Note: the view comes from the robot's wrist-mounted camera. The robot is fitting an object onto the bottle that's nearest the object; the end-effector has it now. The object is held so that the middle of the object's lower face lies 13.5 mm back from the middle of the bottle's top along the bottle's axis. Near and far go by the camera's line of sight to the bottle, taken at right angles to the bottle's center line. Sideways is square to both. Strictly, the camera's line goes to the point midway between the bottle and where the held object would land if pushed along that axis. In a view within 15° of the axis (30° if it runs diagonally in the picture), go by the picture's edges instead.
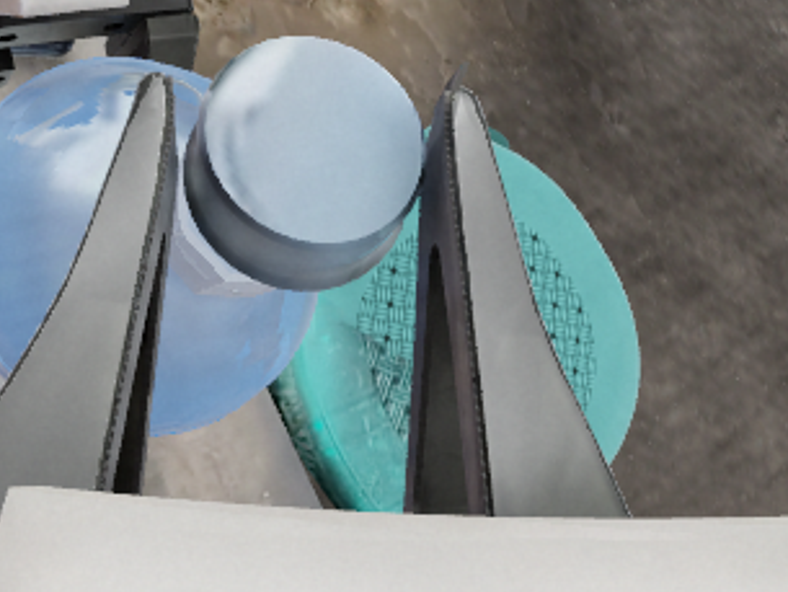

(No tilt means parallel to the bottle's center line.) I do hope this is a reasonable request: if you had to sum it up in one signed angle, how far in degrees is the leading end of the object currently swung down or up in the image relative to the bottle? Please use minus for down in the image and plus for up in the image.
-10°
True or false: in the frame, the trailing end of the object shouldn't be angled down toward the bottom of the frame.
False
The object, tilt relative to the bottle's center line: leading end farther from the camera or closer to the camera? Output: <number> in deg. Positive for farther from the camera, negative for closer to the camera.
+9
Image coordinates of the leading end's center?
[295, 182]
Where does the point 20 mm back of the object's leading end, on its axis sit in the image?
[324, 135]
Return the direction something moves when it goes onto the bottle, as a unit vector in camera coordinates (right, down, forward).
[-0.35, 0.18, 0.92]
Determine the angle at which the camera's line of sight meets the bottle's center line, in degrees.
25°
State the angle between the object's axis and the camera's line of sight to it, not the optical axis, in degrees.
21°
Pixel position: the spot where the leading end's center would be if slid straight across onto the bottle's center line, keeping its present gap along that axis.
[293, 182]
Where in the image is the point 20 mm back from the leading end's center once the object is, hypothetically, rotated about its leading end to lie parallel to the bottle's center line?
[356, 147]
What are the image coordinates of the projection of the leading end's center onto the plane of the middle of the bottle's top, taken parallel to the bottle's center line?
[262, 201]
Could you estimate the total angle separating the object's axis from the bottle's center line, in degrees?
13°
